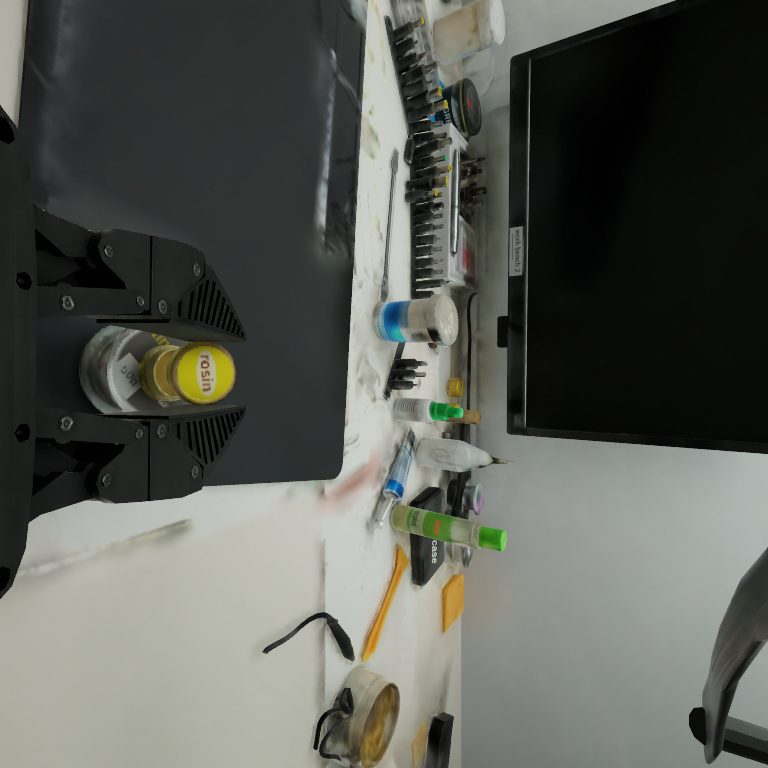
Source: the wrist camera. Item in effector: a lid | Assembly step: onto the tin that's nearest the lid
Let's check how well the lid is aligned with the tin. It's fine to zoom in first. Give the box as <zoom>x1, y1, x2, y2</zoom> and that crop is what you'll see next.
<zoom>60, 300, 220, 460</zoom>
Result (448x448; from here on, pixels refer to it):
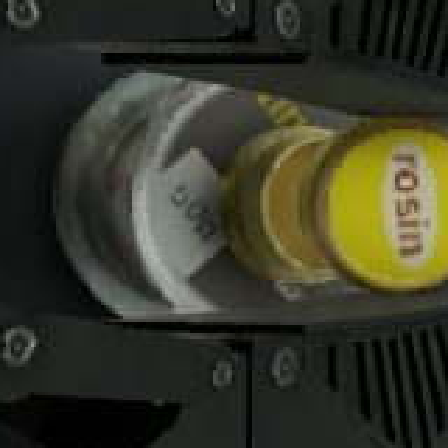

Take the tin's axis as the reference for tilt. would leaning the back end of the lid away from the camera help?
yes

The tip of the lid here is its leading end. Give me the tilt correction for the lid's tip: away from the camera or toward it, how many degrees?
Toward the camera, 18°

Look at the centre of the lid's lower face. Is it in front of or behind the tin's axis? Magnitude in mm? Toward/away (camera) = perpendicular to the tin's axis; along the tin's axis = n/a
in front, 6.2 mm

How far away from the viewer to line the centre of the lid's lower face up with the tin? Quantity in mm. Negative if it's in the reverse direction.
6.2

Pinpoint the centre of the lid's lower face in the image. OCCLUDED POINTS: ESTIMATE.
[393, 205]

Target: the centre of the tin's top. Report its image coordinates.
[331, 205]

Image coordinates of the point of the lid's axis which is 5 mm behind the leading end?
[403, 205]

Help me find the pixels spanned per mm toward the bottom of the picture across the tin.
5.3

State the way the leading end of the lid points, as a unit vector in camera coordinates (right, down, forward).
[-0.64, -0.01, 0.77]

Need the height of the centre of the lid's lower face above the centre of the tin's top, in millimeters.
27.4 mm

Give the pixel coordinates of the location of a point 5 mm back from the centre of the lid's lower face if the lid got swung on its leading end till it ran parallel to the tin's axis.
[412, 205]

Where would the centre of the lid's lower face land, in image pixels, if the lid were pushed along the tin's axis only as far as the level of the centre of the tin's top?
[299, 204]
